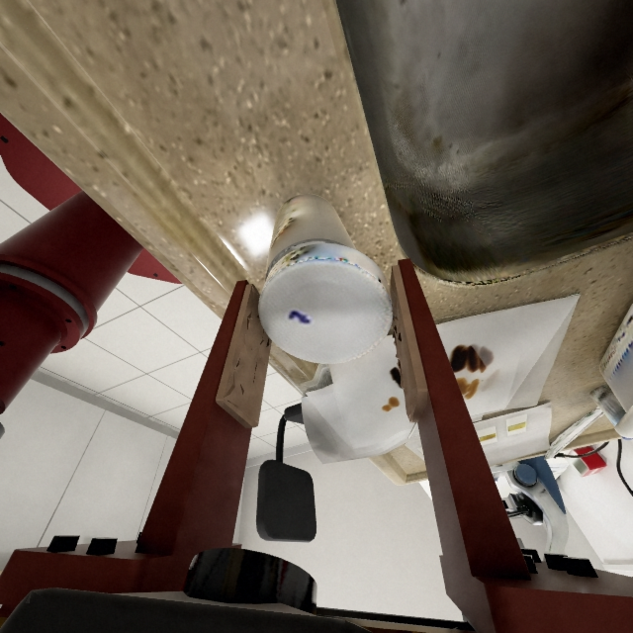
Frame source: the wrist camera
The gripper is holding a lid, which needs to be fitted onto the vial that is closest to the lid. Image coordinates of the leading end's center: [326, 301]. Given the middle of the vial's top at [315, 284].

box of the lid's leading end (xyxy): [264, 242, 389, 345]
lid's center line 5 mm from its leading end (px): [325, 310]
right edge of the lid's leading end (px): [389, 297]
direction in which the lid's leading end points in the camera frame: [0.08, -0.62, 0.78]
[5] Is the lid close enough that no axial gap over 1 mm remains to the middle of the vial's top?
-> no
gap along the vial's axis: 1.5 cm
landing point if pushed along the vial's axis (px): [321, 276]
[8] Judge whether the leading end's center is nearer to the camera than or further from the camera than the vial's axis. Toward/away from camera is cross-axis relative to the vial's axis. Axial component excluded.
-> nearer
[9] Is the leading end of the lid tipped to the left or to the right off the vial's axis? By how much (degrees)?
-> right, 9°
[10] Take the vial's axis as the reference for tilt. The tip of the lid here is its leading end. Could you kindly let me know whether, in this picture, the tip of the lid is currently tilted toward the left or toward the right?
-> The tip is tilted toward the right.
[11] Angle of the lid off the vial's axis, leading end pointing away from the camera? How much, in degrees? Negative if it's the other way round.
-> 7
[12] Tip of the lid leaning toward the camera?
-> No
